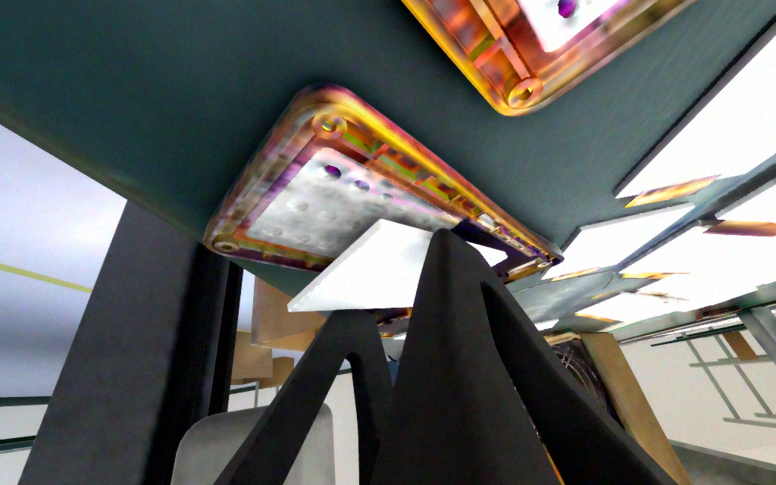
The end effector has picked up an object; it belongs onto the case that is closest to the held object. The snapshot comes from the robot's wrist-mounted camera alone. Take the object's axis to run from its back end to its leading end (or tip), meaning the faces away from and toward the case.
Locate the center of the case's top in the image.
x=430, y=257
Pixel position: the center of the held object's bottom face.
x=406, y=274
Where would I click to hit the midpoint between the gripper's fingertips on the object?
x=398, y=279
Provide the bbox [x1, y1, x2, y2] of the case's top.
[193, 77, 568, 301]
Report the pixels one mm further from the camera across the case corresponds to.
1.2
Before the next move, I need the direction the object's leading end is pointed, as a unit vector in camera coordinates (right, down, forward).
[-0.29, -0.84, 0.46]
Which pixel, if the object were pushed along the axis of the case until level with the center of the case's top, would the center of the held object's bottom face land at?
x=402, y=253
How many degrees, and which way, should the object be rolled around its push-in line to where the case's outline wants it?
2° clockwise.
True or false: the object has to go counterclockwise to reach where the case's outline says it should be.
False.
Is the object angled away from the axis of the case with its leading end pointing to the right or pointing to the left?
left
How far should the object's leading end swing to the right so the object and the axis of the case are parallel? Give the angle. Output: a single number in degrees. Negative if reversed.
8
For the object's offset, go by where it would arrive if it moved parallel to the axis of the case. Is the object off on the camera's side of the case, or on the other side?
the camera's side
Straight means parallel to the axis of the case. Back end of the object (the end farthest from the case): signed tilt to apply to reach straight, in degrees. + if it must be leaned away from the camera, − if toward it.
-2°
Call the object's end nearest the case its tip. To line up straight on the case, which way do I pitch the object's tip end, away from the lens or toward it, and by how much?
Away from the lens, 2°
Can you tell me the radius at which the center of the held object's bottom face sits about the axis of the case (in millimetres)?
11.5 mm
